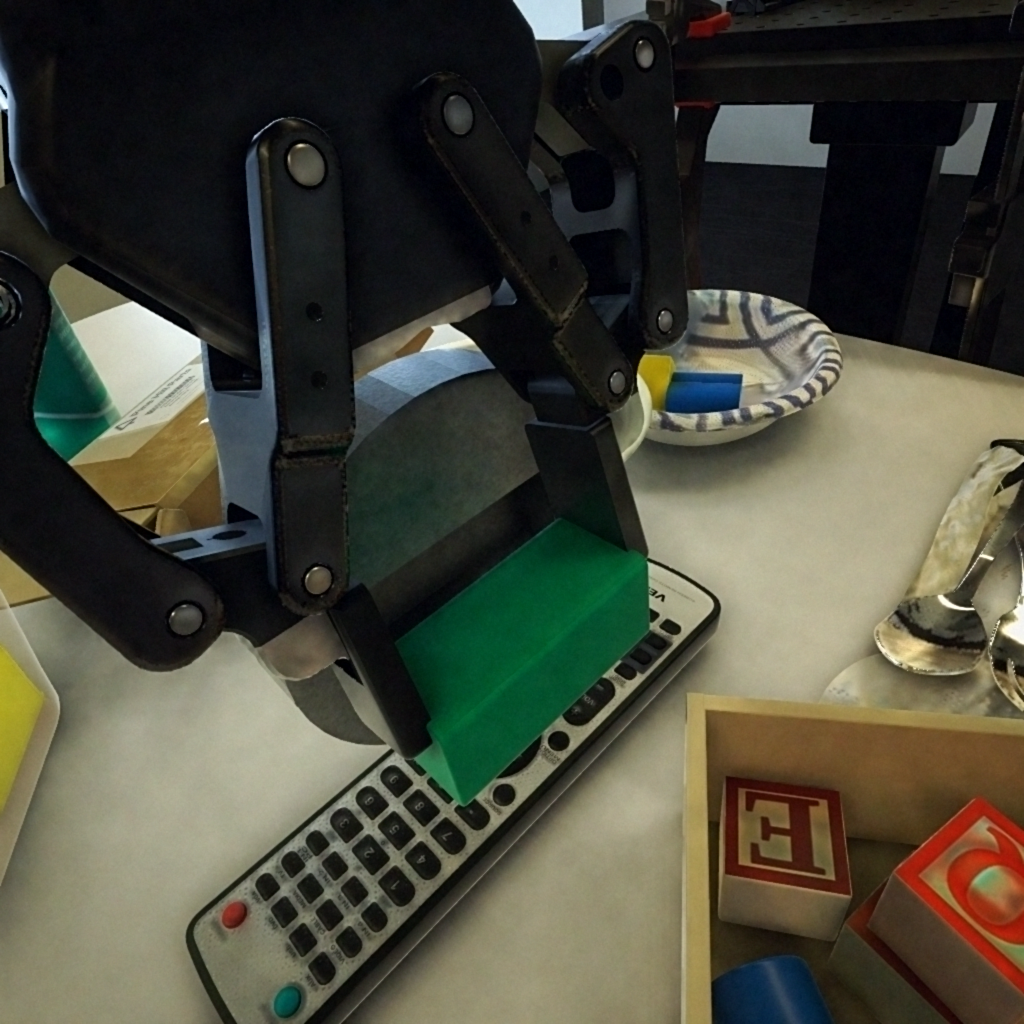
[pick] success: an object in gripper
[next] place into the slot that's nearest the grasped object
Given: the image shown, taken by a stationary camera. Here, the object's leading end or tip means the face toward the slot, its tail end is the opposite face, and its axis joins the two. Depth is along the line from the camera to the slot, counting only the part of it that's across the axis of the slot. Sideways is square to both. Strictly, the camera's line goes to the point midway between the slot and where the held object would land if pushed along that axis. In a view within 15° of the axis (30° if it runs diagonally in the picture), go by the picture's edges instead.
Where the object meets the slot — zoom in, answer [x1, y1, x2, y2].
[170, 220, 780, 830]
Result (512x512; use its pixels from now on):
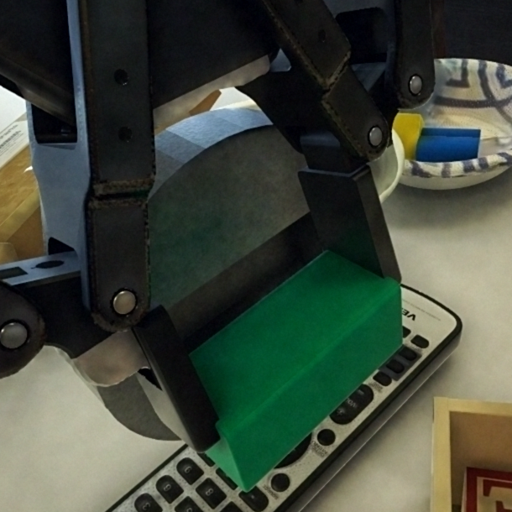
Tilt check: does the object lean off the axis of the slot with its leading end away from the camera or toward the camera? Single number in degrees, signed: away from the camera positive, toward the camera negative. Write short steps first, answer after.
If it were straight, the object would be seen about 55° from end-on
It's seen about 54° from end-on
Its tail end leans 55 - 54 = 1° toward the camera, so its leading end points away from the camera
Answer: 1
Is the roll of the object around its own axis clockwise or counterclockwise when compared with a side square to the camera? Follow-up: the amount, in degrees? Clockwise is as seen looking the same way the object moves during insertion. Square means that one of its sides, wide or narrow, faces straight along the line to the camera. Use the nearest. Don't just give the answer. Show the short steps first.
Across its leading end, its midline runs from x=171, y=404 to x=332, y=276
Square to the camera, that would run from x=193, y=426 to x=320, y=248
So it's rolled about 26° clockwise
Answer: 26° clockwise
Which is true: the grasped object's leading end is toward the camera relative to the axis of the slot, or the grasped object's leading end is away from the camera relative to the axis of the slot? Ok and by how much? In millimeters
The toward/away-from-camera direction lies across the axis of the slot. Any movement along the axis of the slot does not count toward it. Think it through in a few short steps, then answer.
Leading end at x=258, y=335, slot at x=251, y=293
Gap along the axis ≈ 18.4 mm
Pushed straight in, it lands at x=218, y=305
Its miss has a component of 20.0 px toward the camera
Scale that way ≈ 2.07 px/mm
Offset = 20.0 / 2.07 = 9.7 mm
Answer: 9.7 mm toward
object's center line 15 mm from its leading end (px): x=296, y=362
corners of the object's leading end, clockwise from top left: x=158, y=372, x=328, y=244, x=335, y=306, x=184, y=432
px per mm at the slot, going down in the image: 3.2
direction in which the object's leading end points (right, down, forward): [-0.69, -0.38, 0.62]
